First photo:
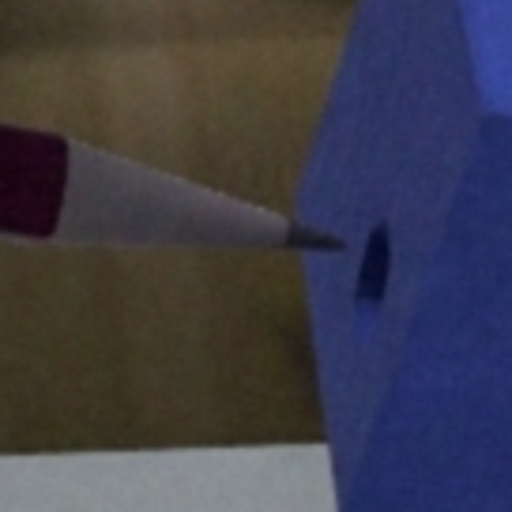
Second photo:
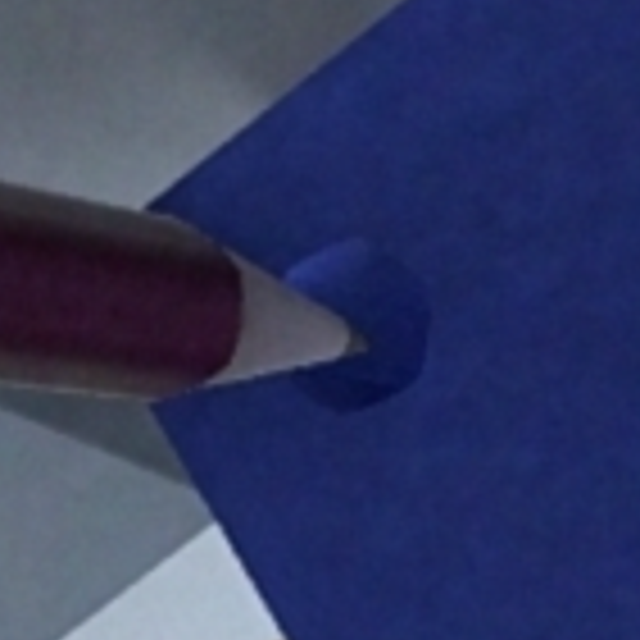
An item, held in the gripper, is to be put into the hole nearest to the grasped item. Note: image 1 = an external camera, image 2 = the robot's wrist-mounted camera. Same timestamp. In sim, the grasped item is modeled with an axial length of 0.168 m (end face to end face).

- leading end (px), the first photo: (343, 245)
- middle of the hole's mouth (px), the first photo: (371, 281)
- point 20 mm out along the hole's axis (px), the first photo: (98, 233)
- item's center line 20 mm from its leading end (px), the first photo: (70, 194)
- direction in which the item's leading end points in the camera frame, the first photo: [0.92, 0.17, 0.36]
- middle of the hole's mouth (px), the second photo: (349, 326)
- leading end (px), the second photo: (364, 342)
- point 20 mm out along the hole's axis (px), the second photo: (171, 284)
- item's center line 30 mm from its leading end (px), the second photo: (71, 294)
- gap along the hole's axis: 2.6 mm
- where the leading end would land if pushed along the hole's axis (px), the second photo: (384, 346)
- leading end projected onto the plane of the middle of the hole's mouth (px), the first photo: (378, 251)
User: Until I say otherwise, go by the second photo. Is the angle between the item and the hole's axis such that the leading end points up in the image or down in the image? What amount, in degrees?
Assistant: up, 1°
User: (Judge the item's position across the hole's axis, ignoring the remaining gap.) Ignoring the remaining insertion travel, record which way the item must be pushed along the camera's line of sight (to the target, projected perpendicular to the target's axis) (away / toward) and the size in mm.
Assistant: Away, 2.2 mm
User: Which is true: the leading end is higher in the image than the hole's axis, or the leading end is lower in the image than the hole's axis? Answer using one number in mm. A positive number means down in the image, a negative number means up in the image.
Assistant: 0.6
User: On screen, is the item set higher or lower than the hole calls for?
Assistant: lower
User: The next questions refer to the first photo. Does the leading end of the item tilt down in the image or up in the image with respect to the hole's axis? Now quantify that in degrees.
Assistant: 0°
